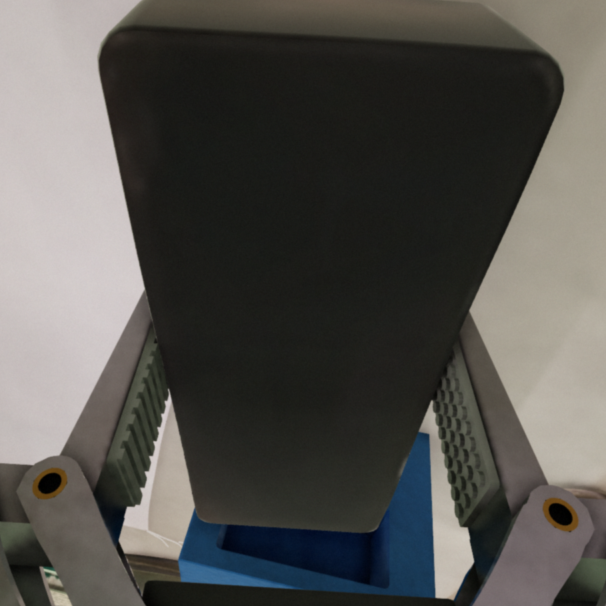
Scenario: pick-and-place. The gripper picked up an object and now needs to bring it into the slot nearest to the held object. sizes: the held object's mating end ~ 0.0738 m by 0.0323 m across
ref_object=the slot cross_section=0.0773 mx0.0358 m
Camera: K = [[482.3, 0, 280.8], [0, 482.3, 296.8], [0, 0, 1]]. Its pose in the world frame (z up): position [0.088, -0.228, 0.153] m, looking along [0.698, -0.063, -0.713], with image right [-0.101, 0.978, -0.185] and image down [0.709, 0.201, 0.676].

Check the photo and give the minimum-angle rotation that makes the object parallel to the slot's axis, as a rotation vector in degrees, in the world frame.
[0, 0, -4]

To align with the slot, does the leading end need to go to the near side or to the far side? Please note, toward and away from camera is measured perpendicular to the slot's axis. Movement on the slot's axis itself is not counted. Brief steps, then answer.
Leading end at [288, 491], slot at [307, 526]
Gap along the axis ≈ 24.7 mm
Pushed straight in, it lands at [282, 514]
Its miss has a component of 2.6 px to the far side
Scale that way ≈ 2.18 px/mm
Offset = 2.6 / 2.18 = 1.2 mm
Answer: near side

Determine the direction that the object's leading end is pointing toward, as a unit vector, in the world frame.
[1.00, 0.07, 0.01]

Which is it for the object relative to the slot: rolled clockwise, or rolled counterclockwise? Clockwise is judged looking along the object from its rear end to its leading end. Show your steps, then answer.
Across its leading end, its midline runs from [210, 486] to [366, 496]
Matched to the slot, that would run from [212, 476] to [366, 507]
So it's rolled about 8° counterclockwise
Answer: counterclockwise

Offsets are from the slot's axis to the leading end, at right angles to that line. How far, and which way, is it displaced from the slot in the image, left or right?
12.5 mm left

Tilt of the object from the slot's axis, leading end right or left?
right

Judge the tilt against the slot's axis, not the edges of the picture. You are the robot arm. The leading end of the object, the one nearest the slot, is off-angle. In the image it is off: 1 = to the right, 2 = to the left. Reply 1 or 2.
1

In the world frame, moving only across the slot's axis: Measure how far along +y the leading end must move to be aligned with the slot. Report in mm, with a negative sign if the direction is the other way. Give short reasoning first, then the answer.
Move right ≈ 12.5 mm, along [0.00, 0.99, 0.14]
Move to the far side ≈ -1.2 mm, along [0.00, 0.14, -0.99]
y: 12.5 × 0.99 + -1.2 × 0.14 = 12.2 mm
Answer: 12.2
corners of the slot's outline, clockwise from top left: [235, 471], [391, 507], [389, 589], [215, 547]
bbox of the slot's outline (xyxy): [215, 471, 391, 589]
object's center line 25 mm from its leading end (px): [291, 463]
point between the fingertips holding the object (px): [303, 300]
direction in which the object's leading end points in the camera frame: [-0.03, 0.73, 0.69]
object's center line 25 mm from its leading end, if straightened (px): [295, 464]
